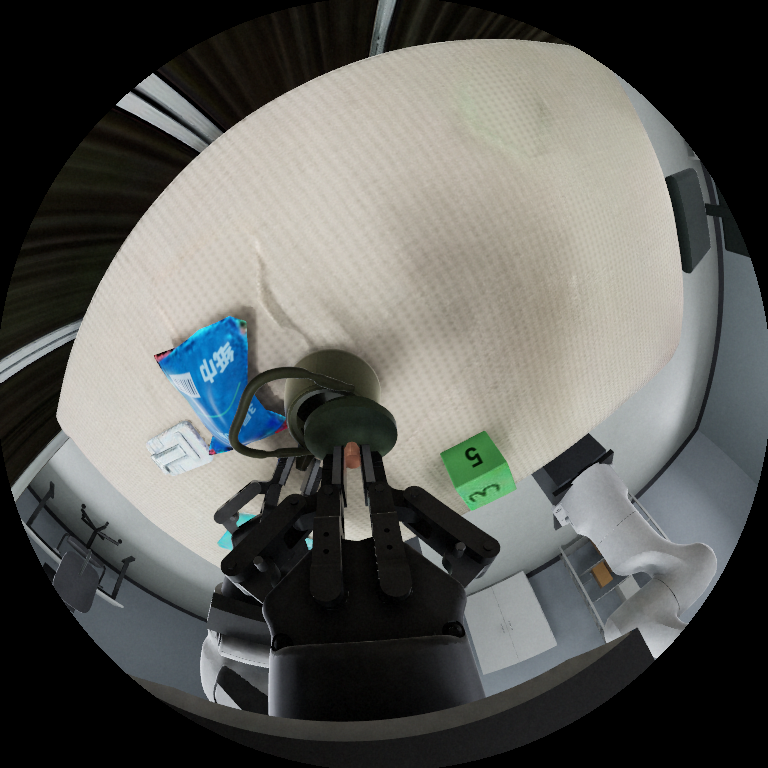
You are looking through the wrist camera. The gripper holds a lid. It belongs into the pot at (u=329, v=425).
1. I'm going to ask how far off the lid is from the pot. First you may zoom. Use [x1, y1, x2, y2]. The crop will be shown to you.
[270, 330, 470, 530]
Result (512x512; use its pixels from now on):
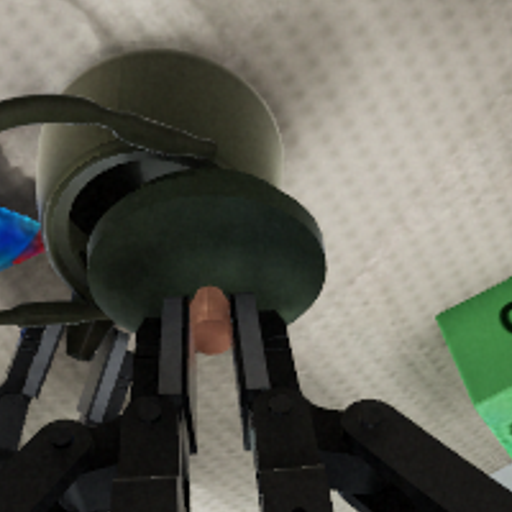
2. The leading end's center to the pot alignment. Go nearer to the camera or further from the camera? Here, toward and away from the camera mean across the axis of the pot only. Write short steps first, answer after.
Leading end at (205,241), pot at (152,243)
Gap along the axis ≈ 27.4 mm
Pushed straight in, it lands at (204,192)
Its miss has a component of 53.0 px nearer to the camera
Scale that way ≈ 2.57 px/mm
Offset = 53.0 / 2.57 = 20.6 mm
Final answer: further
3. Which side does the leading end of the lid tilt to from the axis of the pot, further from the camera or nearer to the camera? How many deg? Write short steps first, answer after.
Leading end at (205,241)
30 mm back along its center line: (210,327)
If it were straight, that would be at (207,309)
The difference has a component of 19.6 px further from the camera
At about 2.95 px/mm, that's 19.6 / 2.95 = 6.6 mm
Its rear end leans asin(6.6 / 30) = 13° that way, so its leading end points nearer to the camera
Final answer: 13° nearer
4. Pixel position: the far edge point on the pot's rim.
(152,321)
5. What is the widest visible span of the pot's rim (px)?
205
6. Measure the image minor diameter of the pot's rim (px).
168
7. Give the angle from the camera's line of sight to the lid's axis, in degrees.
48
